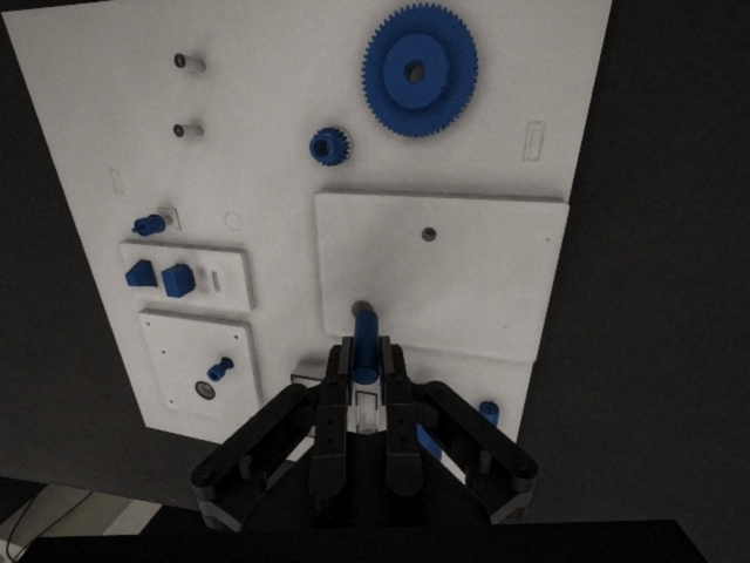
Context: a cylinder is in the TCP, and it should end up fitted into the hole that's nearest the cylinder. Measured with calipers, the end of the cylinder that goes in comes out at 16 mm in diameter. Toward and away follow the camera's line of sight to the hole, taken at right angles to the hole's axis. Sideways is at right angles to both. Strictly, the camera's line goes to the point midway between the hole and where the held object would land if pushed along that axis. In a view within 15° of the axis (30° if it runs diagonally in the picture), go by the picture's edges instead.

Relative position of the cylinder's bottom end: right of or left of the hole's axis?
Right
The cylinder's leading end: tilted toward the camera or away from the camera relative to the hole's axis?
Toward
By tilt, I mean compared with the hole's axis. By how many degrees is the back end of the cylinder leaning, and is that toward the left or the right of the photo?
18°, toward the right.
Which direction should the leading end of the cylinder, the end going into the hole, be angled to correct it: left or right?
right
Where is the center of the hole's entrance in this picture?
(362, 311)
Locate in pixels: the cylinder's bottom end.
(366, 318)
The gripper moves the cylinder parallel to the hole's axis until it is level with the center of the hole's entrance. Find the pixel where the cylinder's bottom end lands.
(370, 312)
